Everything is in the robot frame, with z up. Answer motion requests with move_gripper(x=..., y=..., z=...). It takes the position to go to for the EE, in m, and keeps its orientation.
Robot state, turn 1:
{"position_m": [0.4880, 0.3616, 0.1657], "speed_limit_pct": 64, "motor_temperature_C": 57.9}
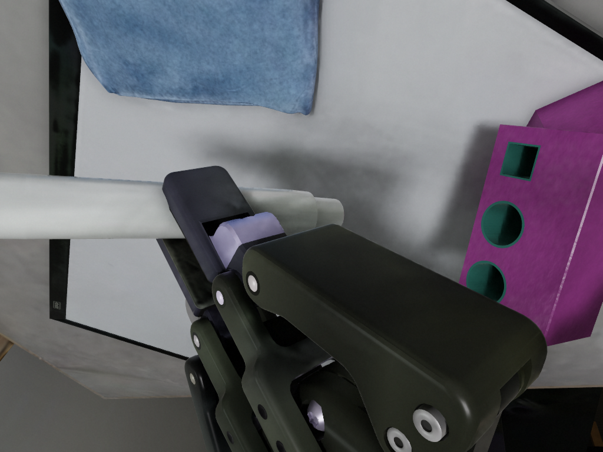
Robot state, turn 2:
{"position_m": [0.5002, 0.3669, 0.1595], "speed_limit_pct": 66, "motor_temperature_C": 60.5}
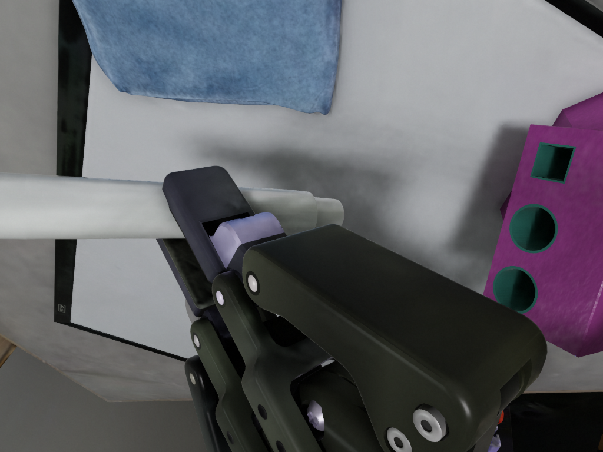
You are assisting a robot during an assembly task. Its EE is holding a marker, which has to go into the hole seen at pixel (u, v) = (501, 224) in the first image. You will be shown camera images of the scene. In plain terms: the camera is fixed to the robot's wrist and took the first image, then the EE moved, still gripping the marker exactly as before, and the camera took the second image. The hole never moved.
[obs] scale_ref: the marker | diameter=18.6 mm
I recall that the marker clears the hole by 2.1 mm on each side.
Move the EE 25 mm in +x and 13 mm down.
move_gripper(x=0.5252, y=0.3669, z=0.1465)
